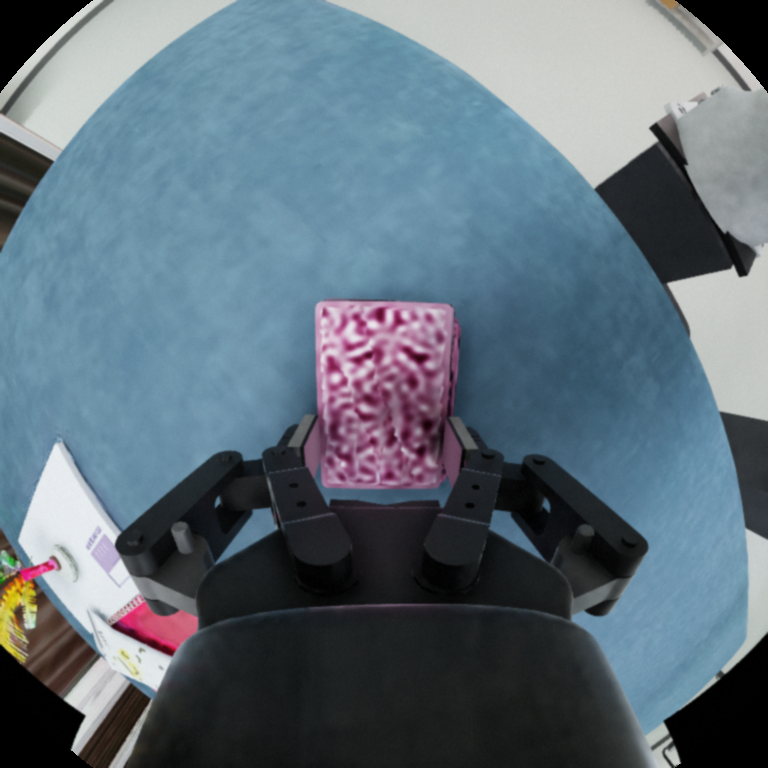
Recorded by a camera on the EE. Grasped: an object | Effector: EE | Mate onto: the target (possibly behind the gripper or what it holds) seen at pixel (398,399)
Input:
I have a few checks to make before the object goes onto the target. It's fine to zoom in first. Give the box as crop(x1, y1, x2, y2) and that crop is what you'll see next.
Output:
crop(290, 190, 660, 560)
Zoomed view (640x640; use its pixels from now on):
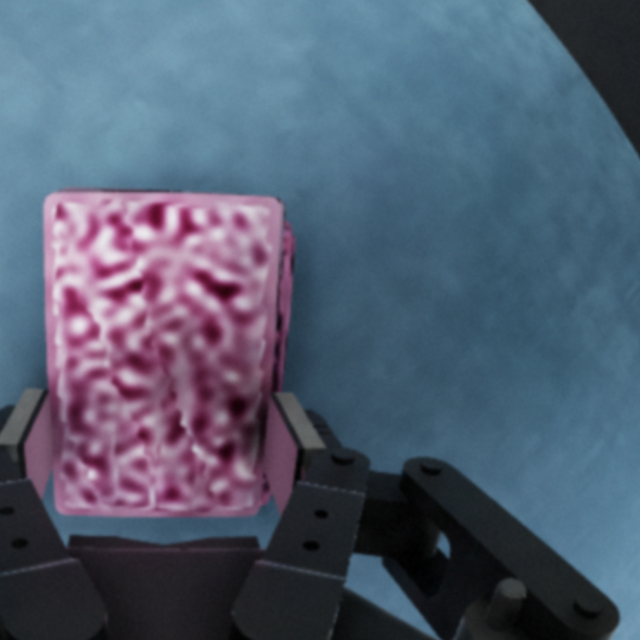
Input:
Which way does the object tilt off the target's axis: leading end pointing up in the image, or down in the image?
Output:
up
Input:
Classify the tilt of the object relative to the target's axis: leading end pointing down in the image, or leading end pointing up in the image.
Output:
up
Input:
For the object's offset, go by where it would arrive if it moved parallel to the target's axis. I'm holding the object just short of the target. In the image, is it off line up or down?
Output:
up
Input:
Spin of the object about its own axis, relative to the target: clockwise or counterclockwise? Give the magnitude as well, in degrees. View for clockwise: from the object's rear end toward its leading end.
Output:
counterclockwise, 1°
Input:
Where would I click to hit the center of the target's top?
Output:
(187, 362)
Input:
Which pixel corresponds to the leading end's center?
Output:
(163, 360)
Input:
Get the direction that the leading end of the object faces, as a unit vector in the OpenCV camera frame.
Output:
[-0.02, -0.24, 0.97]
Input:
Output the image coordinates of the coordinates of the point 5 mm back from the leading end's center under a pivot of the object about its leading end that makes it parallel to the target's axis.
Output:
(163, 362)
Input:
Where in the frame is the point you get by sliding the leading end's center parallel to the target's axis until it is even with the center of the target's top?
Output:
(163, 353)
